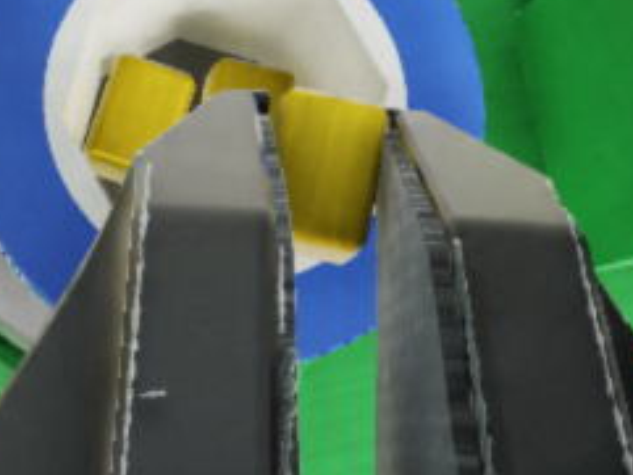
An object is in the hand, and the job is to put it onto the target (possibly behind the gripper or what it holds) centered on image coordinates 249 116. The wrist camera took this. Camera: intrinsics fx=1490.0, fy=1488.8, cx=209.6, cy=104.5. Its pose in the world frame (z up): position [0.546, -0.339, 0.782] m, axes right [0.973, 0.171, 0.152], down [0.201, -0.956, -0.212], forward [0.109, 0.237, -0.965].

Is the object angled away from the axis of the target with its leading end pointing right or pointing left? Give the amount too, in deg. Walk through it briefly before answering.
Leading end at [314, 186]
10 mm back along its center line: [327, 161]
If it were straight, that would be at [346, 163]
The difference has a component of 18.8 px left
At about 14.18 px/mm, that's 18.8 / 14.18 = 1.3 mm
Its upper end leans asin(1.3 / 10) = 7° that way, so its leading end points right
So: right, 7°
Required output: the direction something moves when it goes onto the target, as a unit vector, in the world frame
[0.00, 0.00, -1.00]
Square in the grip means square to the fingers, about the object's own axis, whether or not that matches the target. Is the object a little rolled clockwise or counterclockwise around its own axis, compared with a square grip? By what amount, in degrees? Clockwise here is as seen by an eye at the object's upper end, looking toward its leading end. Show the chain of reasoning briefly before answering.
Across its leading end, its midline runs from [262, 175] to [366, 198]
Square in the fingers, that would run from [261, 183] to [367, 189]
So it's rolled about 9° clockwise
So: clockwise, 9°
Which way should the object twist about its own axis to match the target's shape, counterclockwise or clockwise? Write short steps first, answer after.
Across its leading end, its midline runs from [262, 175] to [366, 198]
Matched to the target, that would run from [262, 177] to [367, 196]
So it's rolled about 2° clockwise
So: counterclockwise
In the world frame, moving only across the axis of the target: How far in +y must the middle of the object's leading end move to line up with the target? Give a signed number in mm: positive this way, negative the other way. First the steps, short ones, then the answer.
Move right ≈ -0.2 mm, along [0.98, 0.17, 0.00]
Move down in the image ≈ -10.9 mm, along [0.17, -0.98, 0.00]
y: -0.2 × 0.17 + -10.9 × -0.98 = 10.6 mm
So: +10.6
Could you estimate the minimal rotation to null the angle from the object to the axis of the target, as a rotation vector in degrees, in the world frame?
[0, 8, 0]
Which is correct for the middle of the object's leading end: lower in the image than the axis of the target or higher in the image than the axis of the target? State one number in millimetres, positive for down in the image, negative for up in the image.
+10.9
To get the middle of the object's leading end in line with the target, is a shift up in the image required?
yes
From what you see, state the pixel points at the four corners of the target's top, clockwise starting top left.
[217, 51], [300, 69], [281, 182], [197, 165]
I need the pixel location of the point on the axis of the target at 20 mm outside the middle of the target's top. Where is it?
[293, 66]
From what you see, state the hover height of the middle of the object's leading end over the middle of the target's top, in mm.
26.3 mm
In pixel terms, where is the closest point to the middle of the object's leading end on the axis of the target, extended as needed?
[310, 46]
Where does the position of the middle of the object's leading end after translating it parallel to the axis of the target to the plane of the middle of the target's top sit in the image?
[251, 232]
